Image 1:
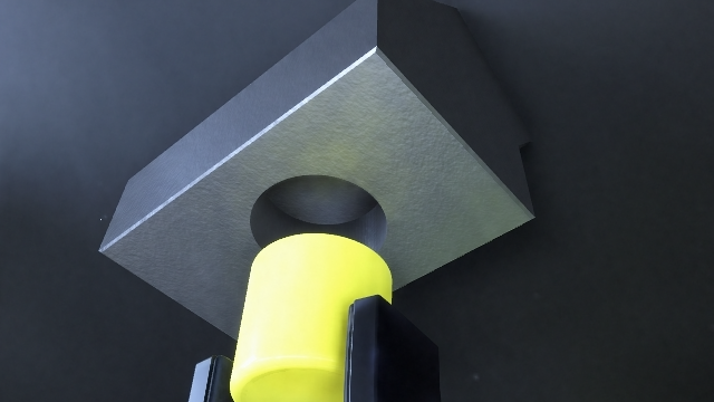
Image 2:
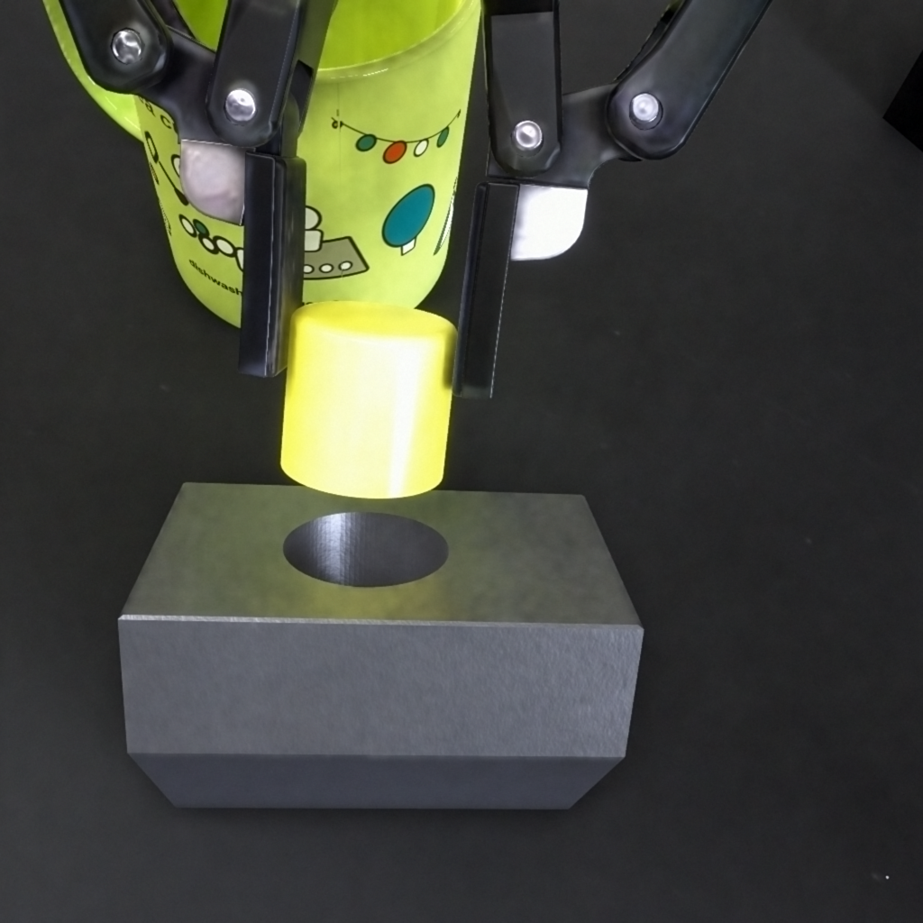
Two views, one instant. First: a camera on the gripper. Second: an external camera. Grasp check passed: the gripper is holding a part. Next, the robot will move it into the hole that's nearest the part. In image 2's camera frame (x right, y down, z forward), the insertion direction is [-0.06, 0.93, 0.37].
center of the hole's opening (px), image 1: (318, 227)
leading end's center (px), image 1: (321, 279)
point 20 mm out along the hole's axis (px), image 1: (312, 292)
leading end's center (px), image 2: (362, 468)
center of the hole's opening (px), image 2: (366, 546)
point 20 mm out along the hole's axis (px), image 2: (369, 451)
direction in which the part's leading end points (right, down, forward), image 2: [-0.12, 0.94, 0.33]
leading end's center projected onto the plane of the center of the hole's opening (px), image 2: (360, 543)
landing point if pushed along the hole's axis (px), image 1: (326, 227)
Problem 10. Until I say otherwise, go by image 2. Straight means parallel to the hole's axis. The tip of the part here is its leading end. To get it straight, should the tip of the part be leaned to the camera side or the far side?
Lean it 2° to the far side.
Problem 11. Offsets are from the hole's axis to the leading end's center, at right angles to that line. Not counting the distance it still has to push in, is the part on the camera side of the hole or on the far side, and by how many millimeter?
On the far side, 1.3 mm.
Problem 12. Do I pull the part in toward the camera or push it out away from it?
Pull it in toward the camera, 1.3 mm.
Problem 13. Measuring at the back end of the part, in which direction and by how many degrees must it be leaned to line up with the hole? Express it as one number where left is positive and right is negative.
+3°
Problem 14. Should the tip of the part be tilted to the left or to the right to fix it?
The tip should be tilted to the right.
